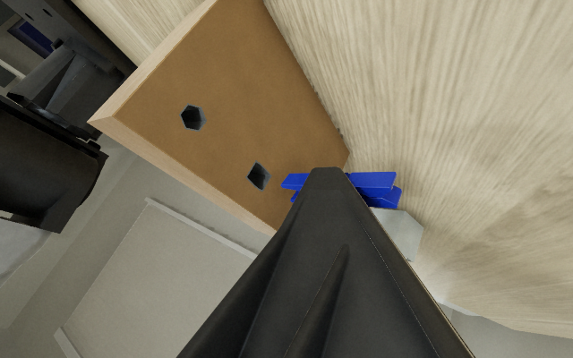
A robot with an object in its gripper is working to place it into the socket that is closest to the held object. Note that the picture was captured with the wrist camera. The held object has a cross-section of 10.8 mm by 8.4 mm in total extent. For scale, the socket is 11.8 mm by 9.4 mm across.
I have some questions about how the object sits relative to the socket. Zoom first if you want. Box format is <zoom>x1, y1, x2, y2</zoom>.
<zoom>220, 50, 410, 240</zoom>
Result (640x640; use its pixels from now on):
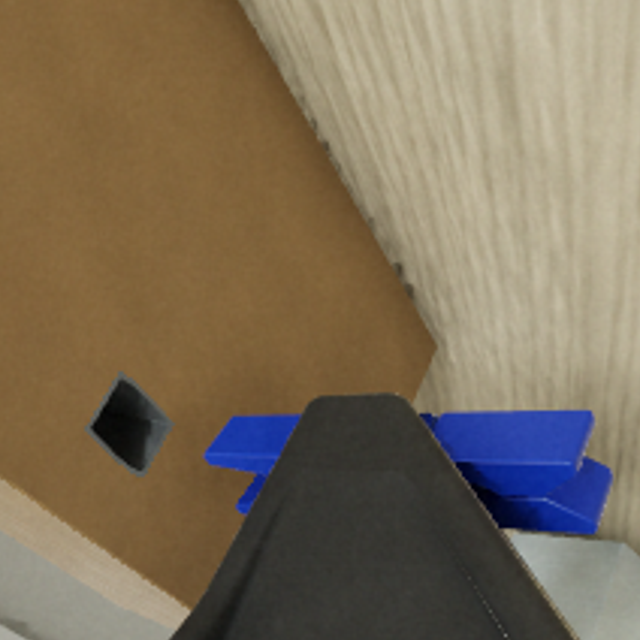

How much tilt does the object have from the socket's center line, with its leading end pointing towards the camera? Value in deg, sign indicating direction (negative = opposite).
0

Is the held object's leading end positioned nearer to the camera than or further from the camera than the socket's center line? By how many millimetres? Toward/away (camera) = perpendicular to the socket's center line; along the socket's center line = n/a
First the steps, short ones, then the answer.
Leading end at [234, 465], socket at [131, 426]
Gap along the axis ≈ 17.8 mm
Pushed straight in, it lands at [145, 446]
Its miss has a component of 18.0 px further from the camera
Scale that way ≈ 5.22 px/mm
Offset = 18.0 / 5.22 = 3.4 mm
Answer: 3.4 mm further

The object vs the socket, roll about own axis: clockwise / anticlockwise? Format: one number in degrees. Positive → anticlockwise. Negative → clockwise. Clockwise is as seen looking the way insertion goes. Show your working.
Across its leading end, its midline runs from [216, 434] to [252, 494]
Matched to the socket, that would run from [211, 443] to [257, 485]
So it's rolled about 17° clockwise
Answer: -17

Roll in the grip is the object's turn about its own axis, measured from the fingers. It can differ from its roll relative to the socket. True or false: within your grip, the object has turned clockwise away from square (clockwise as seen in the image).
True

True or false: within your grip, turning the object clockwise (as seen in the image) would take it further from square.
True

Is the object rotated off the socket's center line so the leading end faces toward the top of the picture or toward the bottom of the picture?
down

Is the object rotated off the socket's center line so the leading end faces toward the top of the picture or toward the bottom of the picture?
down
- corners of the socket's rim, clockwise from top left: [122, 375], [170, 421], [140, 475], [88, 431]
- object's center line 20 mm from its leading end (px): [366, 467]
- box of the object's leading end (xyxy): [200, 414, 265, 515]
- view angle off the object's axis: 49 deg
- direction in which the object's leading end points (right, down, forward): [-0.75, 0.01, 0.67]
